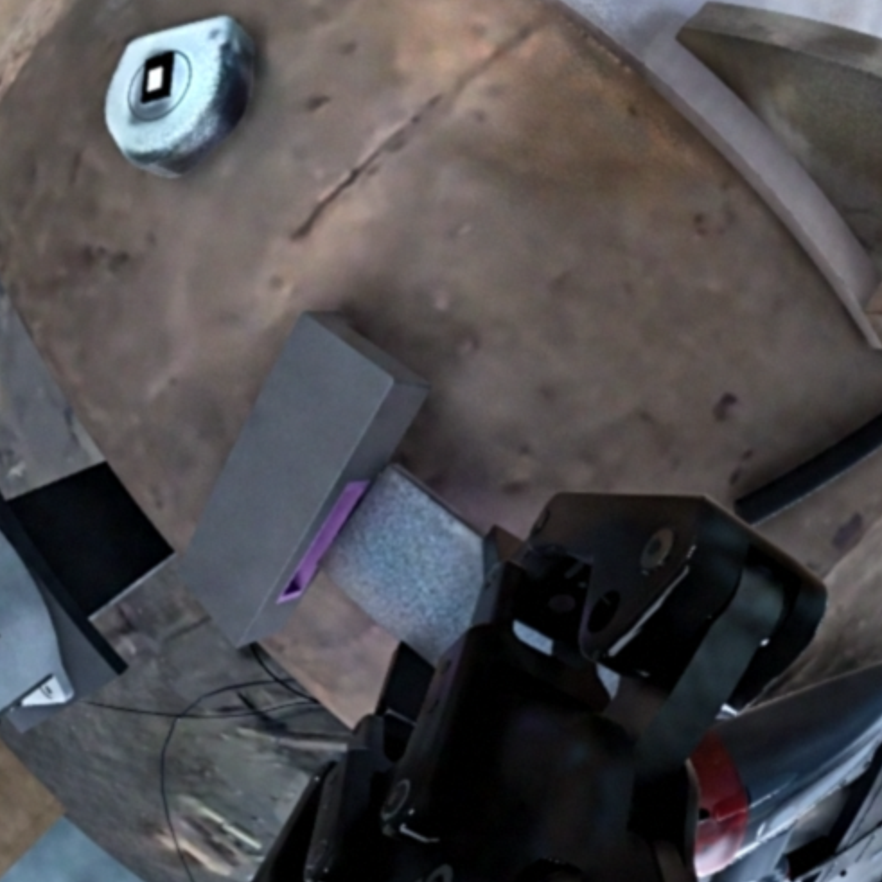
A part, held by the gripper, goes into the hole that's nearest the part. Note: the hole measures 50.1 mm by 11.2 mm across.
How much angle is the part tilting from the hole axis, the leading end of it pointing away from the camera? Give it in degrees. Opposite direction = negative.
-1
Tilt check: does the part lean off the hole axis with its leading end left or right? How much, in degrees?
0°
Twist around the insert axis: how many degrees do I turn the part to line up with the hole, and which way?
5°, counterclockwise
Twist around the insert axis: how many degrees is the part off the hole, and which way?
5°, clockwise
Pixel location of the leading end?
(354, 514)
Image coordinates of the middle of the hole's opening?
(320, 545)
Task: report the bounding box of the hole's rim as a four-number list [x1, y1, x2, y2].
[281, 488, 364, 596]
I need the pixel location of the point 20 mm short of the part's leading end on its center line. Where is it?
(396, 551)
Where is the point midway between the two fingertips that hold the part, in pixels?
(468, 605)
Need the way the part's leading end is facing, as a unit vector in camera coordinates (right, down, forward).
[-0.72, -0.49, 0.49]
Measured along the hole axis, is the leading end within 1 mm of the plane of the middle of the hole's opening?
yes
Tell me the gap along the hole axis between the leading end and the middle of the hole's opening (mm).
0.2
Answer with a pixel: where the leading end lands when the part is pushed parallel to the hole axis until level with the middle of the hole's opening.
(354, 514)
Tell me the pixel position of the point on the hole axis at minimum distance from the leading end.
(321, 546)
